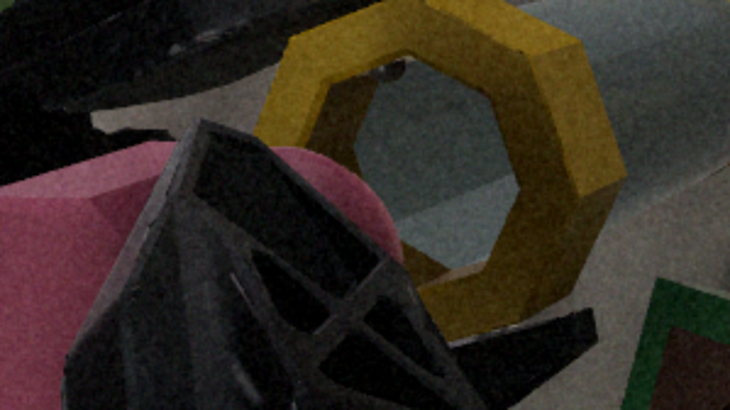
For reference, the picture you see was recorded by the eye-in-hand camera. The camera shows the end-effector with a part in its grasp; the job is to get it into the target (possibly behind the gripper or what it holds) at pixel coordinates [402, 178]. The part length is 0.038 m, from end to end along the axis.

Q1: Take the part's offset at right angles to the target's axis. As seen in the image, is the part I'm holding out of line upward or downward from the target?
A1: downward
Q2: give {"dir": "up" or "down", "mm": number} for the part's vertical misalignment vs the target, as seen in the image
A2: {"dir": "down", "mm": 4.0}
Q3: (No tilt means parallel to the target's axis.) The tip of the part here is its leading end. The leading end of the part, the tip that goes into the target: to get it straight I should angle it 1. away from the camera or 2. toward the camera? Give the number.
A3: 1
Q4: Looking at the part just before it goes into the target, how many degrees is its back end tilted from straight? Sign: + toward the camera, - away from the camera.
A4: -5°
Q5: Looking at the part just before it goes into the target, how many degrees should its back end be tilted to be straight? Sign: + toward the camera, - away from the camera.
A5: +5°
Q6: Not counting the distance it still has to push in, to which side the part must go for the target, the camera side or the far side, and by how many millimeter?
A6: To the far side, 2.2 mm.
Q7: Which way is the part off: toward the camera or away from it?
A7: Toward the camera, 2.2 mm.
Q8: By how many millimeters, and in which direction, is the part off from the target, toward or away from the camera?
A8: 2.2 mm toward the camera
